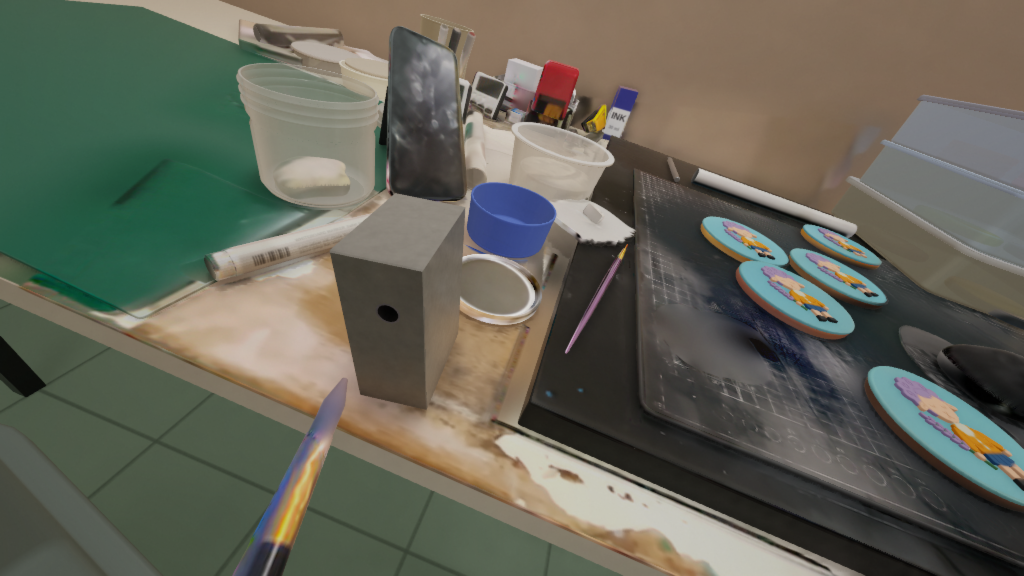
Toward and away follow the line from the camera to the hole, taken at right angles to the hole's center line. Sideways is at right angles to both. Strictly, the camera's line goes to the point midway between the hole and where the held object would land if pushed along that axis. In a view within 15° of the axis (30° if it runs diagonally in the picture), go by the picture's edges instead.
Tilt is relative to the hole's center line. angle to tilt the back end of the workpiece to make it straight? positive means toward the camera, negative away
-10°
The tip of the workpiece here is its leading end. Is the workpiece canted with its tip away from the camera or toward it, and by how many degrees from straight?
Tip away from the camera, 10°
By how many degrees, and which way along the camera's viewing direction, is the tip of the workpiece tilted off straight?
10° away from the camera
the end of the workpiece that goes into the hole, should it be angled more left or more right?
right
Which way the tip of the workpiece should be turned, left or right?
It should be turned to the right.
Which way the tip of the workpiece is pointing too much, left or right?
It points too much to the left.
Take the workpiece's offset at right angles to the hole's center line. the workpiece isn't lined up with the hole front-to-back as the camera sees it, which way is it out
back, away from the camera
